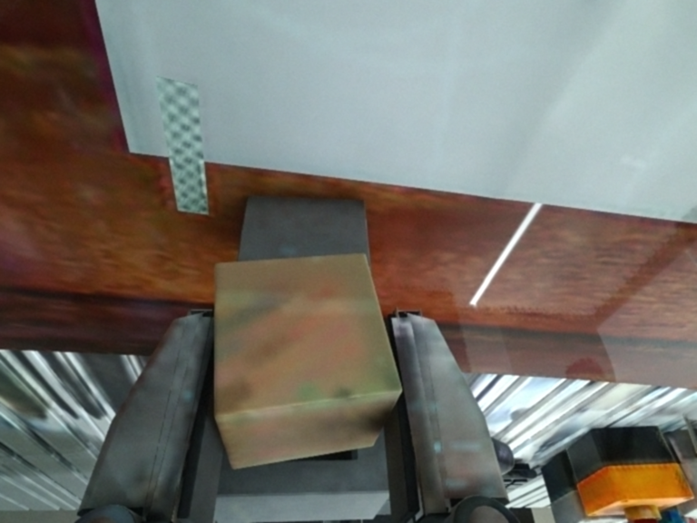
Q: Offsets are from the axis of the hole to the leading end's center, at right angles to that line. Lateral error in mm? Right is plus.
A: -0.8 mm

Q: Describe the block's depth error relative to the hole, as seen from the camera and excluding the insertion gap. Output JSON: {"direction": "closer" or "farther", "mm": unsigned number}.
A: {"direction": "closer", "mm": 8.0}

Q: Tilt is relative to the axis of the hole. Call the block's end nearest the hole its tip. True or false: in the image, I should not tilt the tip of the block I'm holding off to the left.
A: True

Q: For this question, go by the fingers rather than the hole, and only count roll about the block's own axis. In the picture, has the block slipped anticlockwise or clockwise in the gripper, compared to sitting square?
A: anticlockwise

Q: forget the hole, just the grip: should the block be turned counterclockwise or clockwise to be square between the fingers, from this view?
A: clockwise

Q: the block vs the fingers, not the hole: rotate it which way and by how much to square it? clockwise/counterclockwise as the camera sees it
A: clockwise, 8.7°

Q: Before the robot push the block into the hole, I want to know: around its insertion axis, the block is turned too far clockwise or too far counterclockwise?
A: Too far counterclockwise

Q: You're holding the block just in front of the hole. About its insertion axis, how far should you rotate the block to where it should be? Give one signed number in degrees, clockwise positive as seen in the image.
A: +8.5°
